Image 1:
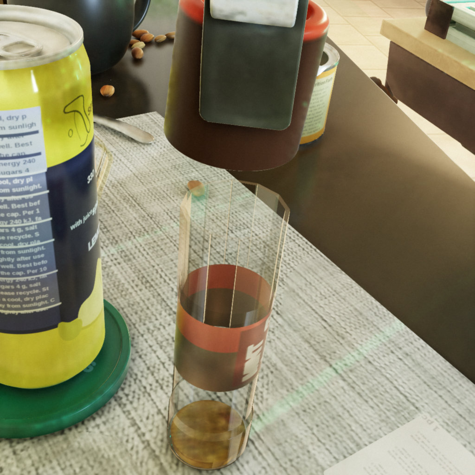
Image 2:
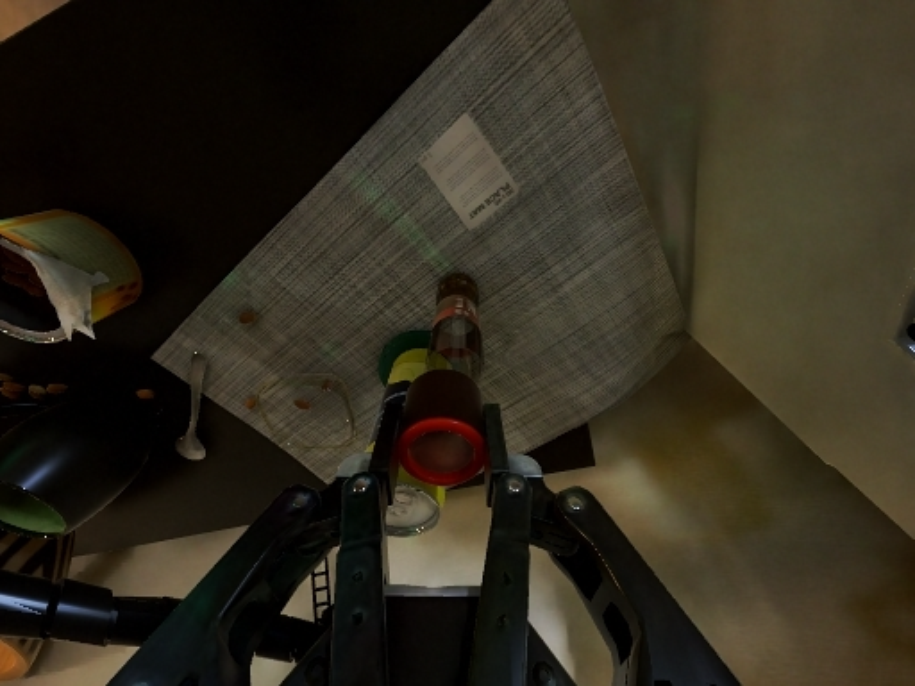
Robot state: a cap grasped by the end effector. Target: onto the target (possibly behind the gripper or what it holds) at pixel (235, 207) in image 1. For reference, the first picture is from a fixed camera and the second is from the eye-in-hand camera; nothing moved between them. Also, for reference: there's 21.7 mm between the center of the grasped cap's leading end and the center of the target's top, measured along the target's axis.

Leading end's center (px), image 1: (231, 135)
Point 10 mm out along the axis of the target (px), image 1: (238, 179)
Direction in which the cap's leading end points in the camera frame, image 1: [-0.15, 0.78, 0.61]
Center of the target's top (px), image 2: (454, 370)
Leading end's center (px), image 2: (444, 400)
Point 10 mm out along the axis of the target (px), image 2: (453, 381)
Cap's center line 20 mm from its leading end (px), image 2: (442, 428)
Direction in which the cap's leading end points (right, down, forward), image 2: [0.01, -0.48, 0.88]
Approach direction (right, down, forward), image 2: [0.03, -0.53, 0.85]
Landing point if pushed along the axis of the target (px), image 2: (446, 374)
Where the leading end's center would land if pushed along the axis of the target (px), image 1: (225, 198)
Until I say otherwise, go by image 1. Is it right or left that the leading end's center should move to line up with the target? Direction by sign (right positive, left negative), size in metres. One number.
0.0031
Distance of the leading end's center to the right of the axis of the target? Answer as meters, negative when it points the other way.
-0.0031
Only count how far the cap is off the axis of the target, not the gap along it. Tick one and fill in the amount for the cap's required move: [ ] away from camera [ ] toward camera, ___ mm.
Toward camera, 4.3 mm
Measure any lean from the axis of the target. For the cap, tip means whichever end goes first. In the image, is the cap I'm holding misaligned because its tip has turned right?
No
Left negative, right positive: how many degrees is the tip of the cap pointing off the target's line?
-3°
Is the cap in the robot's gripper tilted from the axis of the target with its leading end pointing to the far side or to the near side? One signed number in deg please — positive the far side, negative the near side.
1
